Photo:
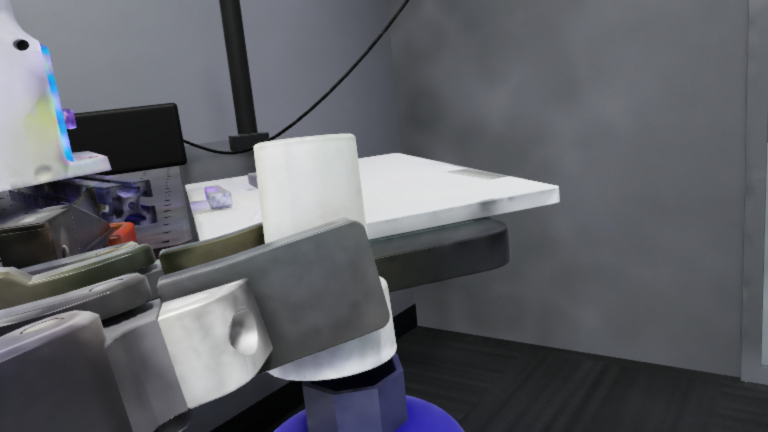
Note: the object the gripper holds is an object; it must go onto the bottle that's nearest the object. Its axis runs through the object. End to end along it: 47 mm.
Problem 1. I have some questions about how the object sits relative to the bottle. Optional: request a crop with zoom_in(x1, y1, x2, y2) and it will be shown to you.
zoom_in(180, 62, 550, 432)
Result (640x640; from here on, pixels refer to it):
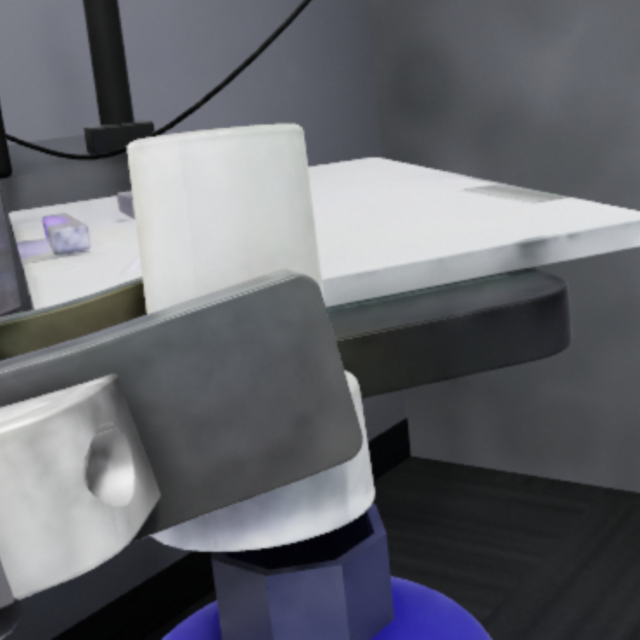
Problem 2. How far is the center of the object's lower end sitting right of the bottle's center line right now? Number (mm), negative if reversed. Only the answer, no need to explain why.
-4.1
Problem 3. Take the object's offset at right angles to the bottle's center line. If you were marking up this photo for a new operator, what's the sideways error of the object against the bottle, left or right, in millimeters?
Left, 4.1 mm
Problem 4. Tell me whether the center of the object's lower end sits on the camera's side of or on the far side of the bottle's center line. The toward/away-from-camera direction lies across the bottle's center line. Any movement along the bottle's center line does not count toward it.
Camera's side
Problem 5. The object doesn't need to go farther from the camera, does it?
Yes, it does.
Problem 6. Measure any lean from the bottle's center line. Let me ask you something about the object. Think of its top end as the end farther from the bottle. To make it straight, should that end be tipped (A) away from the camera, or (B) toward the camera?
B
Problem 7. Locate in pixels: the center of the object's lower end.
[261, 509]
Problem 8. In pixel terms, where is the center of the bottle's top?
[296, 530]
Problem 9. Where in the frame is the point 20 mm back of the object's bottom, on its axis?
[242, 352]
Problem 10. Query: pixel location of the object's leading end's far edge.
[259, 476]
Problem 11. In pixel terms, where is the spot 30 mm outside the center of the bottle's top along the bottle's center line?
[270, 302]
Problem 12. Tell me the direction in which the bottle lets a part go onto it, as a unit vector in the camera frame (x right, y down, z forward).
[0.10, 0.98, 0.20]
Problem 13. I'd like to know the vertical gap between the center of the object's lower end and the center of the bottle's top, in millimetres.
3.9
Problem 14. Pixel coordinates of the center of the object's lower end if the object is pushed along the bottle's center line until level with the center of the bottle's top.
[265, 537]
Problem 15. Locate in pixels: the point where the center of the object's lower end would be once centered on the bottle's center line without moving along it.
[293, 501]
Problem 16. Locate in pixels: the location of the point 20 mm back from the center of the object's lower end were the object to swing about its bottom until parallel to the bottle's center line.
[242, 356]
